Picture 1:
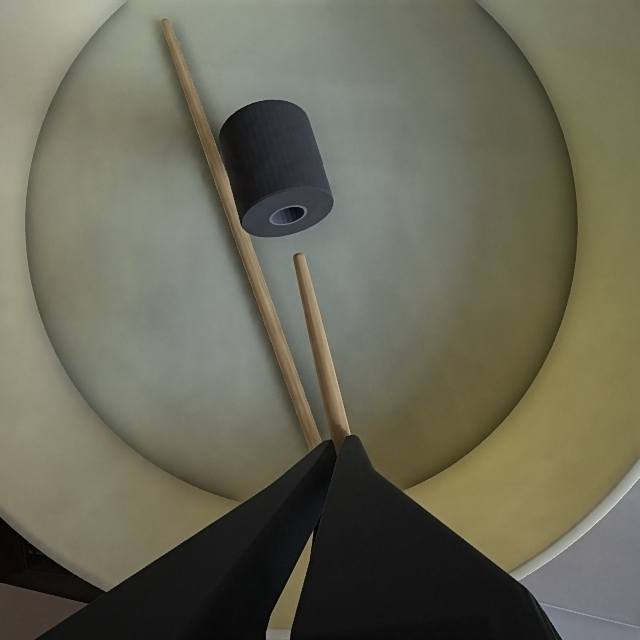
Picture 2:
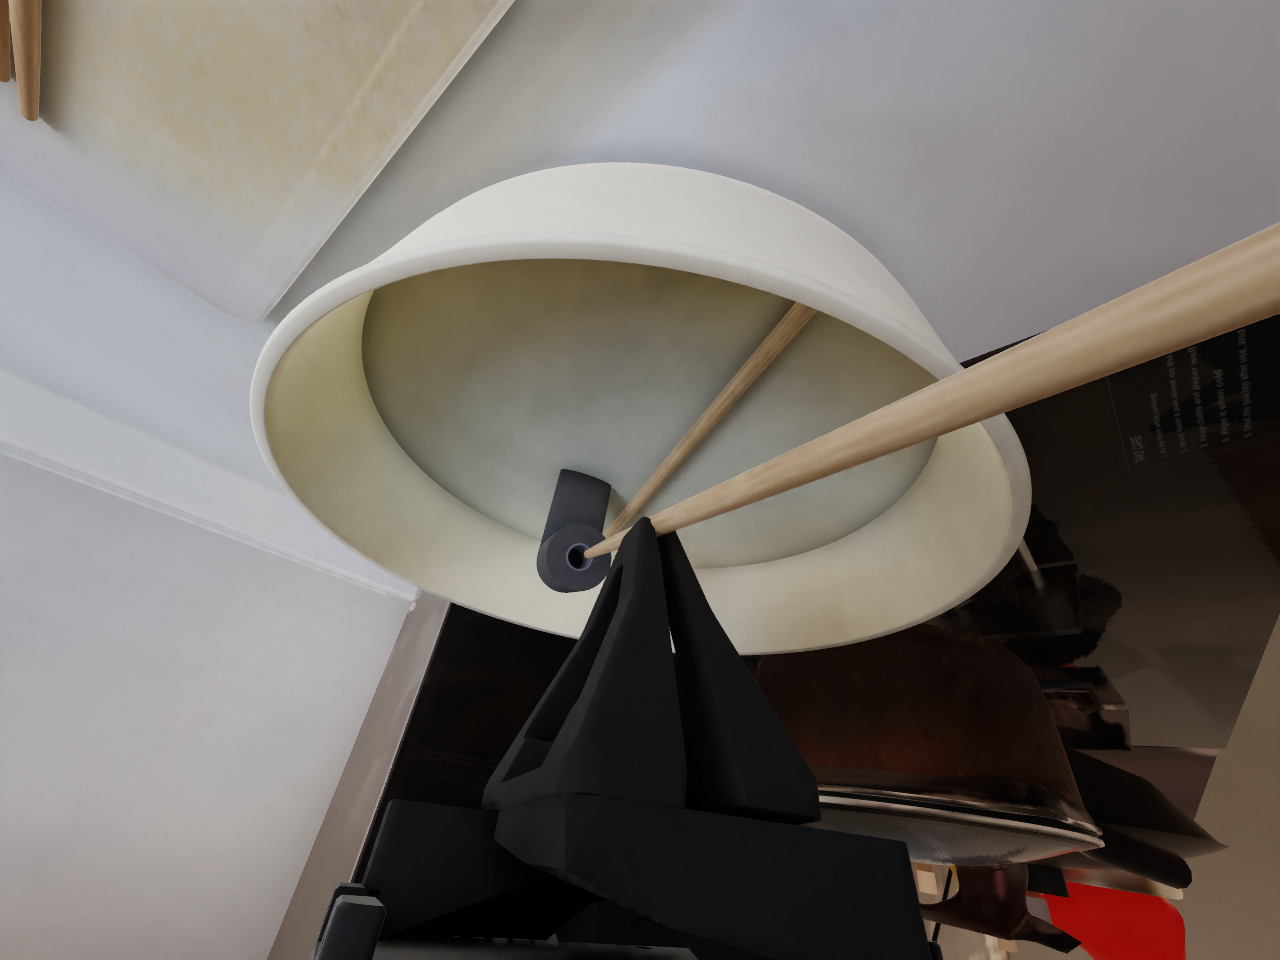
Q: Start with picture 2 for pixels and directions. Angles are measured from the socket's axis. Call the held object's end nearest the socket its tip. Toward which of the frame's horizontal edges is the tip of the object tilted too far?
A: Toward the bottom edge

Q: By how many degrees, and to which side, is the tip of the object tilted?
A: 4° to the left
